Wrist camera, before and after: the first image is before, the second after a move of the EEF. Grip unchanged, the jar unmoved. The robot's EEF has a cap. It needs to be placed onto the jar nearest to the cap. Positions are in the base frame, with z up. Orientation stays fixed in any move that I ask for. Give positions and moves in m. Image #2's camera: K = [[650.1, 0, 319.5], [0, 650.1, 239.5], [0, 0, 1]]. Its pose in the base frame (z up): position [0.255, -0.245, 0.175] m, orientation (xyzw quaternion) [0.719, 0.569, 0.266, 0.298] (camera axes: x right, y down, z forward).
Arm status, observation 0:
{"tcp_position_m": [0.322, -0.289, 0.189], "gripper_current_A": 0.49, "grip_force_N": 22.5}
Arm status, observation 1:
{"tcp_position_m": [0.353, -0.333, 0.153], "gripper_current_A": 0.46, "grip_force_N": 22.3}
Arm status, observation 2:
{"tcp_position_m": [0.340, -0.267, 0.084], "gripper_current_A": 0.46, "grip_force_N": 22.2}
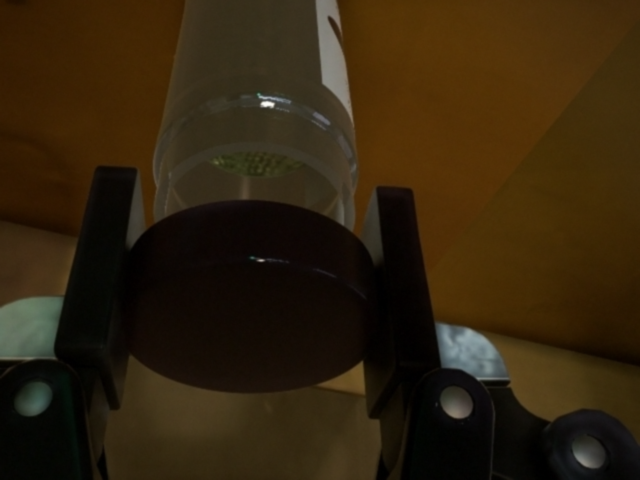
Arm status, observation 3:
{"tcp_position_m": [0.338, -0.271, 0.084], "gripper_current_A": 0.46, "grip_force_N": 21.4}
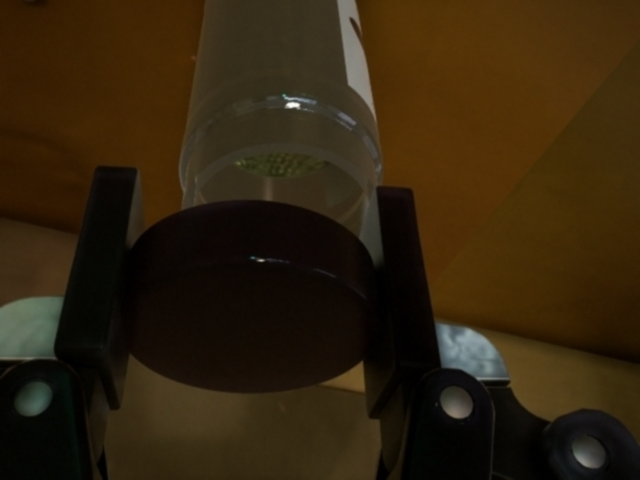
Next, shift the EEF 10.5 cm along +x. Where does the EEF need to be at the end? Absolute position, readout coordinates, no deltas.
[0.443, -0.271, 0.084]
